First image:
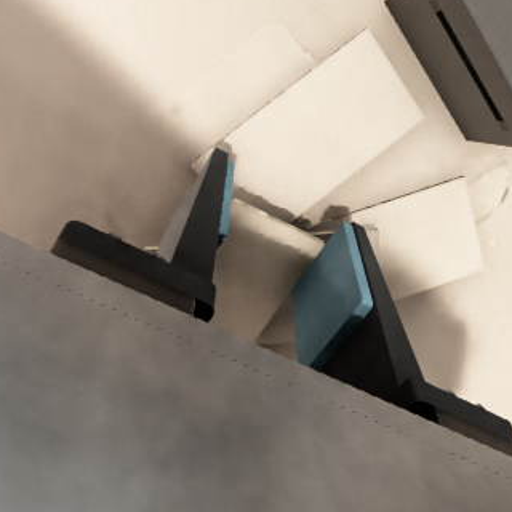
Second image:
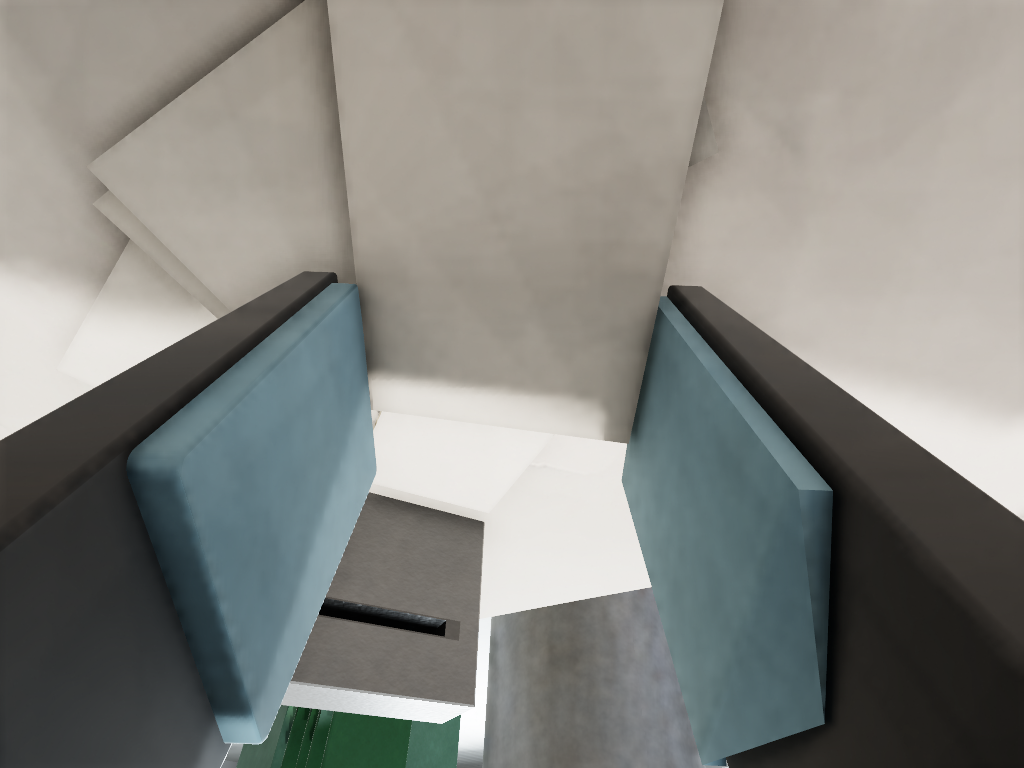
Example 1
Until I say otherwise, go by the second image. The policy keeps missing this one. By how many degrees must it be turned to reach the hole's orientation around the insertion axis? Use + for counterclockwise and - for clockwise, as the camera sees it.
12°

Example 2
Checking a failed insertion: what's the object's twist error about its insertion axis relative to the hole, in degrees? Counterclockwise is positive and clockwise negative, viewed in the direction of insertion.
-12°

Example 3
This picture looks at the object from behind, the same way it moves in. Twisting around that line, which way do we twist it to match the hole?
Counterclockwise.

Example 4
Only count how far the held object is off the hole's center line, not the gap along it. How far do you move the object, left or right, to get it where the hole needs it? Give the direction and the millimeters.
2.1 mm right

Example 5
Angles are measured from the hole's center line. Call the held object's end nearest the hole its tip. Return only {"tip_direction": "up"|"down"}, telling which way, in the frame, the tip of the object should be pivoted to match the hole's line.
{"tip_direction": "up"}

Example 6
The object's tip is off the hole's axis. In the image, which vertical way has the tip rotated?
Down

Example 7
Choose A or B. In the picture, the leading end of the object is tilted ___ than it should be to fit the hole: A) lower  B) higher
A

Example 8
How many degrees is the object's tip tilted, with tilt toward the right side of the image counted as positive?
23°

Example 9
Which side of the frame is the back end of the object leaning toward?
Left

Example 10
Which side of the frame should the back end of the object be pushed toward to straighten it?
Right

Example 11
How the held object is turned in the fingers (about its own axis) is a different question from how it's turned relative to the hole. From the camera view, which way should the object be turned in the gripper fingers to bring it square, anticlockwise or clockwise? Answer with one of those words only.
anticlockwise

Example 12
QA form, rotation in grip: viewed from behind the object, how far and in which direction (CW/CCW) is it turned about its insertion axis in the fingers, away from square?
7° CW

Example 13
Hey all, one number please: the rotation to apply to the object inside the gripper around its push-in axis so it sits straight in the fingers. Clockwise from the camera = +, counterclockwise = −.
-7°

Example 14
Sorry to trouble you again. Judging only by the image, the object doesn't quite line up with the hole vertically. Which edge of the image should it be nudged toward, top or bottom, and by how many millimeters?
Bottom, 3.5 mm

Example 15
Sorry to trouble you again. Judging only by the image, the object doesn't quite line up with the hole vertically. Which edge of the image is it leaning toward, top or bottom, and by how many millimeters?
Top, 3.5 mm

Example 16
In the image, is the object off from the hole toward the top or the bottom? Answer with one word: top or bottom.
top
